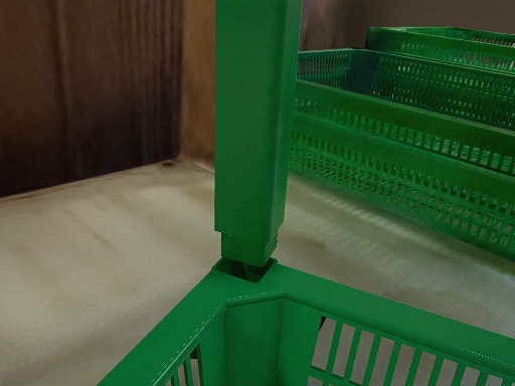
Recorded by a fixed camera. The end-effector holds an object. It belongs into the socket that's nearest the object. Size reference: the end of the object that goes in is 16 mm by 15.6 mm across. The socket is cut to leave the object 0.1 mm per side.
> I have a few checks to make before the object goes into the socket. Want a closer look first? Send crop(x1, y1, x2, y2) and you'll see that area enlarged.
crop(90, 120, 340, 370)
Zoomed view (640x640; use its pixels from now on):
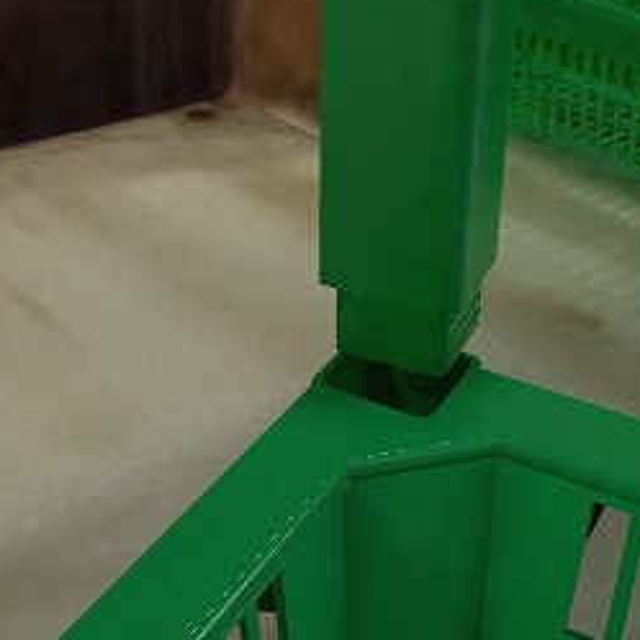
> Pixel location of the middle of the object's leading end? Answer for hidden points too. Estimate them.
(410, 336)
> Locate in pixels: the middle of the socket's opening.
(398, 371)
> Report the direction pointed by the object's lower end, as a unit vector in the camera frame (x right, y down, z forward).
[-0.05, 0.89, 0.45]
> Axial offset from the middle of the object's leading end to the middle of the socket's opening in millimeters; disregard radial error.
3 mm
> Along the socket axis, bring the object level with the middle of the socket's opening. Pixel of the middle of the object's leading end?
(408, 354)
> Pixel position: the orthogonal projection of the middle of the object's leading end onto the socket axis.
(400, 352)
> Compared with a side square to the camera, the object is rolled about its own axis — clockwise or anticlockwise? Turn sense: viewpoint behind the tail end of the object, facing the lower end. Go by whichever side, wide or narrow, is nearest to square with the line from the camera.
clockwise
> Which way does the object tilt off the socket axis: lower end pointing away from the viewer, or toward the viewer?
away
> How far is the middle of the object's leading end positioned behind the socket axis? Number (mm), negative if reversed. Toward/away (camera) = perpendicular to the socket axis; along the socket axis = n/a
+4
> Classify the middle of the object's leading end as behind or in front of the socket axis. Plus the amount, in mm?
4 mm behind
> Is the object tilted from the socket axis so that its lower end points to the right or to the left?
right
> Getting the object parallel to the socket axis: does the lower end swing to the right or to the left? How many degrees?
2° left
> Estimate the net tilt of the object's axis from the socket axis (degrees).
3
